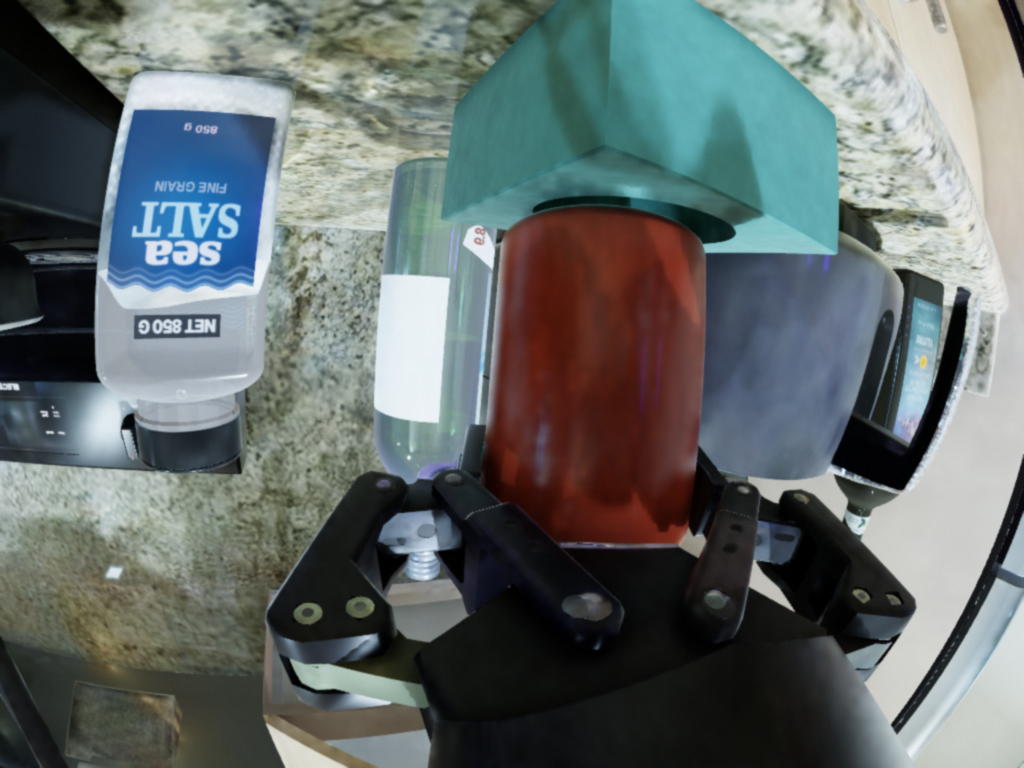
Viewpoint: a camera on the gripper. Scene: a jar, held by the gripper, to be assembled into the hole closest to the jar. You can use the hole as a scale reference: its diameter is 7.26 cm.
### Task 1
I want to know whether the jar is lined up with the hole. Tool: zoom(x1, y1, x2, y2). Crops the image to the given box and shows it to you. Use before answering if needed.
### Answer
zoom(310, 100, 800, 590)
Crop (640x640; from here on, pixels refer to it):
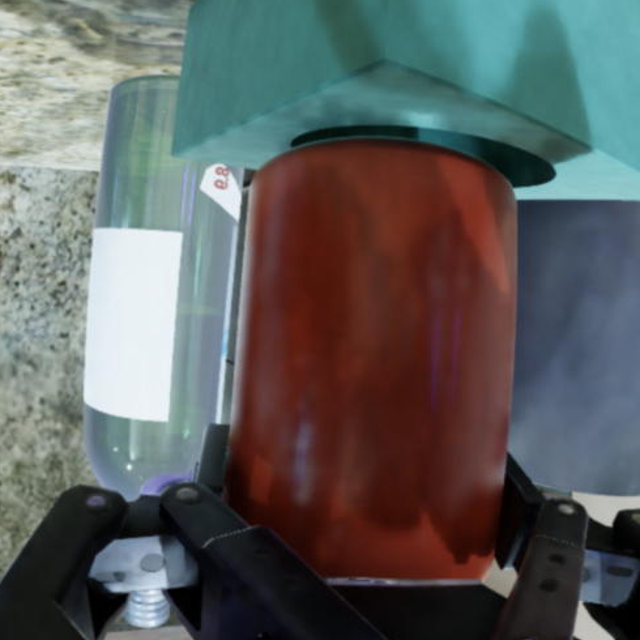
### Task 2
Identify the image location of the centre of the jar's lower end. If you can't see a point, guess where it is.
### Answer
(383, 185)
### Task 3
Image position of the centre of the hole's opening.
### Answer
(423, 161)
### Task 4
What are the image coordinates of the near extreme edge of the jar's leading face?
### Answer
(381, 131)
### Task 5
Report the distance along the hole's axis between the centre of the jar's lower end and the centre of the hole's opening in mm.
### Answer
8 mm
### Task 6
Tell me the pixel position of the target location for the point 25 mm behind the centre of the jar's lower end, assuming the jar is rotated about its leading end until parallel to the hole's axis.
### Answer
(374, 275)
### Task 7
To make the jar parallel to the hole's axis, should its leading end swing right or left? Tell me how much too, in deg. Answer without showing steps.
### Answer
4 degrees right
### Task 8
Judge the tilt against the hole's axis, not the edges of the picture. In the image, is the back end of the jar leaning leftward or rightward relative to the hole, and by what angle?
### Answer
Rightward, 4°
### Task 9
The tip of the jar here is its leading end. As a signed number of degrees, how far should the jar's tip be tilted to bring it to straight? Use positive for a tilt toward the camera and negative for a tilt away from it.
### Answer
+11°
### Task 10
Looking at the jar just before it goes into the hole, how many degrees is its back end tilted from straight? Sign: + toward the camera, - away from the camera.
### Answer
+11°
